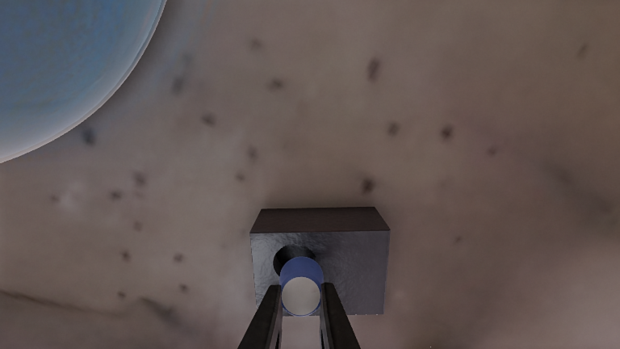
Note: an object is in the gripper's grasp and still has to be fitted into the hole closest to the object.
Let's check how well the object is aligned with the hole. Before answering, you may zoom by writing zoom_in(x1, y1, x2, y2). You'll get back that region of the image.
zoom_in(230, 219, 360, 349)
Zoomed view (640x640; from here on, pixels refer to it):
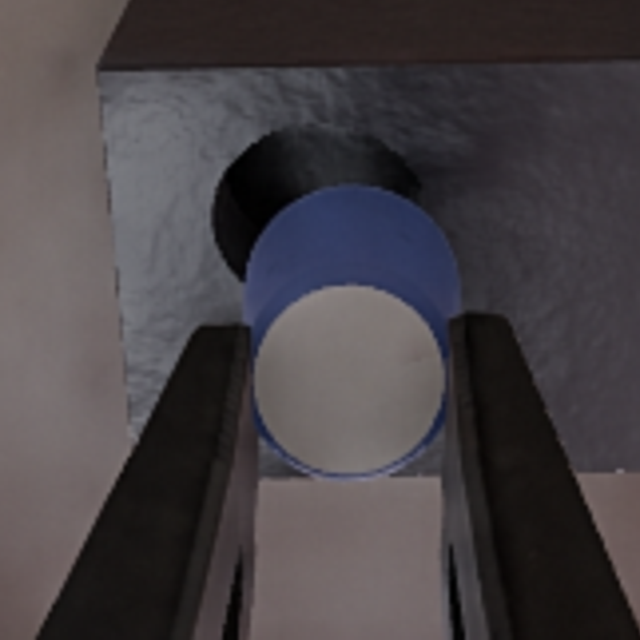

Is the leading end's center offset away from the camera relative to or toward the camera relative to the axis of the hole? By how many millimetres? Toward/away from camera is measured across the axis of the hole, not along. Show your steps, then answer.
Leading end at (352, 290), hole at (319, 220)
Gap along the axis ≈ 7.1 mm
Pushed straight in, it lands at (354, 240)
Its miss has a component of 18.1 px away from the camera
Scale that way ≈ 8.91 px/mm
Offset = 18.1 / 8.91 = 2.0 mm
Final answer: away, 2.0 mm

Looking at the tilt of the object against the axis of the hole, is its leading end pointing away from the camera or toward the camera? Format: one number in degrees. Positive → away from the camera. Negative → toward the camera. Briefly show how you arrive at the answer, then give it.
If it were straight, the object would be seen about 38° from end-on
It's seen about 25° from end-on
Its rear end leans 38 - 25 = 13° toward the camera, so its leading end points away from the camera
Final answer: 13

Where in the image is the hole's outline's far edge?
(313, 312)

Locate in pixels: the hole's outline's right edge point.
(427, 226)

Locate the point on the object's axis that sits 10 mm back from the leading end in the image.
(350, 344)

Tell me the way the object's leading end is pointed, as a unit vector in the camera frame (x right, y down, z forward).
[-0.02, -0.02, 1.00]

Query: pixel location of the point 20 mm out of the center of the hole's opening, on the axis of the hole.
(305, 373)
